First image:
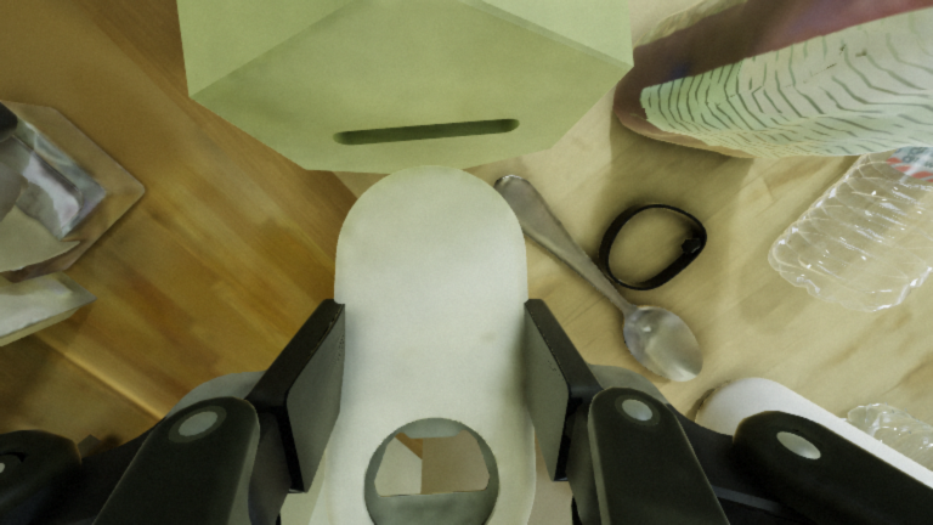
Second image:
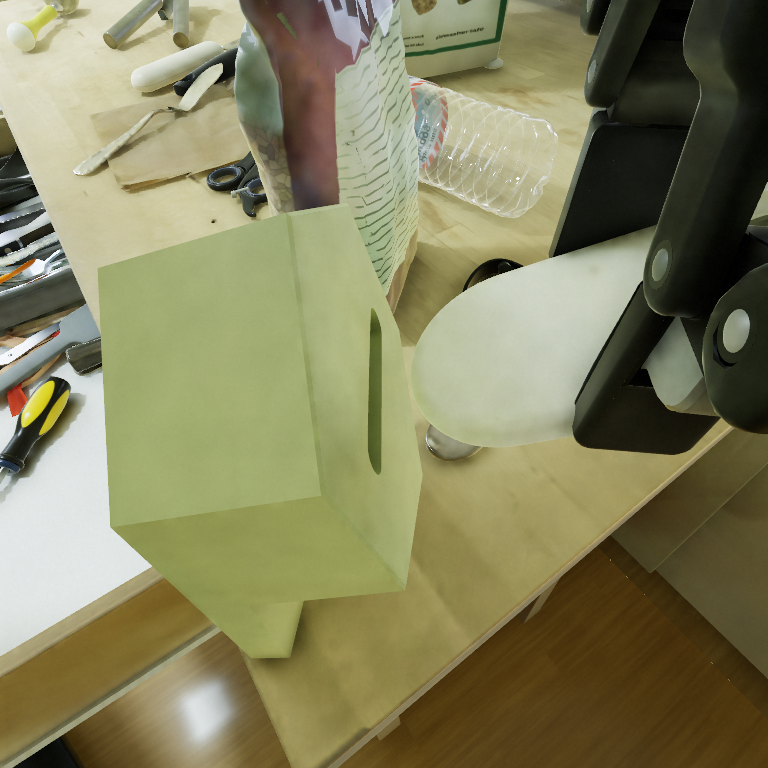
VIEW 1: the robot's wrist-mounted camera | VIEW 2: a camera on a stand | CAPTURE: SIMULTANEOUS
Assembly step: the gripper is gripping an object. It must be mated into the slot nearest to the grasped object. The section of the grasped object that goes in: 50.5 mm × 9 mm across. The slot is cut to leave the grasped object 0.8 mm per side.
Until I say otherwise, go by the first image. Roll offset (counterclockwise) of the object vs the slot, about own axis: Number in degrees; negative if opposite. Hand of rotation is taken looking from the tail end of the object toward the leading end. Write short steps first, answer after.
Across its leading end, its midline runs from (403, 166) to (463, 168)
Matched to the slot, that would run from (403, 167) to (463, 167)
So it's rolled about 1° clockwise
Answer: -1
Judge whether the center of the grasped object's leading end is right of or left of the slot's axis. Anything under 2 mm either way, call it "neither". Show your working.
Leading end at (433, 167), slot at (428, 132)
Gap along the axis ≈ 9.7 mm
Pushed straight in, it lands at (429, 132)
Its miss has a component of 1.8 px right
Scale that way ≈ 3.57 px/mm
Offset = 1.8 / 3.57 = 0.5 mm
Answer: neither
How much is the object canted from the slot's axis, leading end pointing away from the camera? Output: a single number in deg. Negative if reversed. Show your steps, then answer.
If it were straight, the object would be seen about 75° from end-on
It's seen about 63° from end-on
Its tail end leans 75 - 63 = 12° towards the camera, so its leading end points away from the camera
Answer: 12
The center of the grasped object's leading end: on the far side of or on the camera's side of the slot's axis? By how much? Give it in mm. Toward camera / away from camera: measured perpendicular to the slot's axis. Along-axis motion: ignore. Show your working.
The first image: leading end at (433, 167), slot at (428, 132)
The second image: leading end at (412, 375), slot at (375, 382)
Let g be the gap along the axis, d the offset away from the first image's camera, and s the offset to the right in the first image
s ≈ 0.5 mm
In the first image it looks 9.3 mm out along the axis: 0.94 g + 0.35 d = 9.3
In the second image it looks 0.0 mm across the axis (down is positive): 0.66 d - 0.75 s = 0.0
Solving: g = 9.7 mm, d = 0.6 mm
Answer: 0.6 mm to the far side
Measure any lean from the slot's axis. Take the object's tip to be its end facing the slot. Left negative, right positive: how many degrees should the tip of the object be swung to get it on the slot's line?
-6°
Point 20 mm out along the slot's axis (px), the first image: (435, 203)
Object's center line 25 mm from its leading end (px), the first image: (433, 254)
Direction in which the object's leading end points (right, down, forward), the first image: [-0.02, -0.98, 0.18]
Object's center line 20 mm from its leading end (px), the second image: (487, 355)
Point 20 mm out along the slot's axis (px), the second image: (451, 367)
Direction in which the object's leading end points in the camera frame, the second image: [-0.87, 0.23, 0.44]
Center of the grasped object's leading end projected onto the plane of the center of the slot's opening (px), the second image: (376, 382)
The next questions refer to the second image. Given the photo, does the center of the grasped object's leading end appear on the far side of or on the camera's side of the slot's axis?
Far side
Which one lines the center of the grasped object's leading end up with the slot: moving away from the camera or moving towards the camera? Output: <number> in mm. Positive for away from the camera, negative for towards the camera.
-0.8
